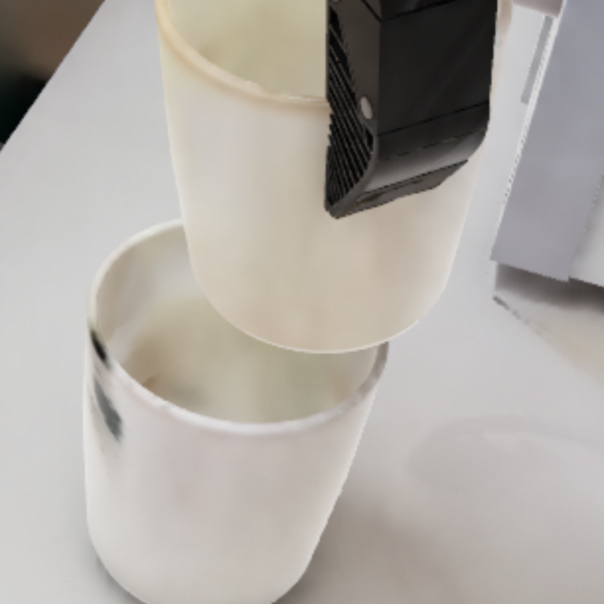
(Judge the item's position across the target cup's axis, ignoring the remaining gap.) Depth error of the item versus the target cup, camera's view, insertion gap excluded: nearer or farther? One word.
farther
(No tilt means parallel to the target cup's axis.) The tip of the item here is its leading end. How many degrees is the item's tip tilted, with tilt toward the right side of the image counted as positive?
7°
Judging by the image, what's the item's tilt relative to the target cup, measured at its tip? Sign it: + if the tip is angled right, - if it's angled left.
7°
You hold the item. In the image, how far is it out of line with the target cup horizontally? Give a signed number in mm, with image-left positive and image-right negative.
-18 mm
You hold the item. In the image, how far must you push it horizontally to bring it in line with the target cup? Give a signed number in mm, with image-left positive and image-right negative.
+18 mm
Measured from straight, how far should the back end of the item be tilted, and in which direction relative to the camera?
5°, away from the camera
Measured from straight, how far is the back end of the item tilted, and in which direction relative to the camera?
5°, toward the camera
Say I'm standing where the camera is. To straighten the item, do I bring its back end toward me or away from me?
Away
